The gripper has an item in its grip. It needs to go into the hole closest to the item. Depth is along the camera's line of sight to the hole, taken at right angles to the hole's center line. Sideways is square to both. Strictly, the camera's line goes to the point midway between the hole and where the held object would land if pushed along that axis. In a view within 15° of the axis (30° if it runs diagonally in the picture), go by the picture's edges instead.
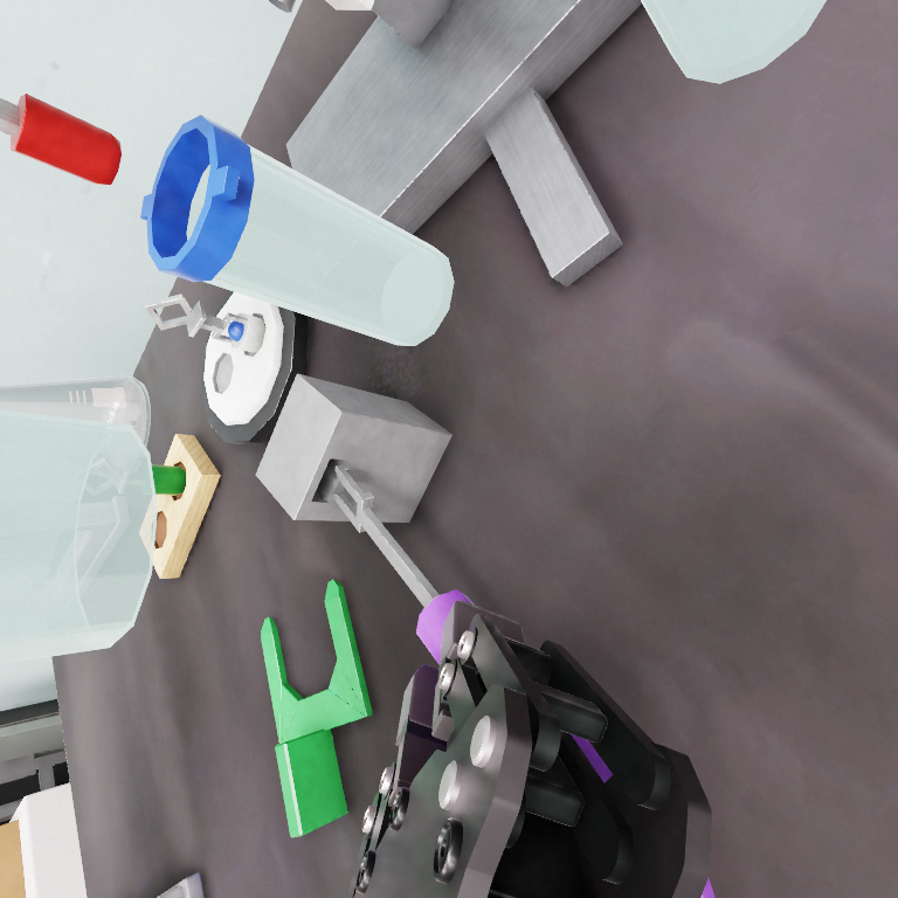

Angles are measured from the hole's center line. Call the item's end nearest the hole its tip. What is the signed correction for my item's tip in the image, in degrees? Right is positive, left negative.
-5°
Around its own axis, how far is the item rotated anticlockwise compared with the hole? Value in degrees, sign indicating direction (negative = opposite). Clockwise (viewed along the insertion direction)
22
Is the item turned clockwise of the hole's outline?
No.
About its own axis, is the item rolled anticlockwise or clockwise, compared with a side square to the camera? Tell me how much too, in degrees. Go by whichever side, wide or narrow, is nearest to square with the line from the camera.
clockwise, 34 degrees
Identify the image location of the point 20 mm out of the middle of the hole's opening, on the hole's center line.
[359, 511]
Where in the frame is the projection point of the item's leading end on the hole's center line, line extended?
[334, 485]
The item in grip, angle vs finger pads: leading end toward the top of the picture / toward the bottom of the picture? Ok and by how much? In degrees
down, 1 degree
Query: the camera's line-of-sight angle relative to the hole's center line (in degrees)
46 degrees
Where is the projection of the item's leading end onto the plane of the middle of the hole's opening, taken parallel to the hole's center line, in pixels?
[334, 476]
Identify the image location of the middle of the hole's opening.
[329, 481]
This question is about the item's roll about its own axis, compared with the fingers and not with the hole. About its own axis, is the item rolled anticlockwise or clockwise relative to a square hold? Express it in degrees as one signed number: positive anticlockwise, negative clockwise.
18
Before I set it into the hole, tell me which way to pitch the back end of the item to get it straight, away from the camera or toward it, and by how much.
Away from the camera by 5°
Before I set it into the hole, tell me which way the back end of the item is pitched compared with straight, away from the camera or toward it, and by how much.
Toward the camera by 5°
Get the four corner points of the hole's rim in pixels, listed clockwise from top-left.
[330, 458], [348, 460], [329, 502], [311, 501]
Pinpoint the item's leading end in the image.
[339, 481]
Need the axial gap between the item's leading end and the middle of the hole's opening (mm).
3 mm
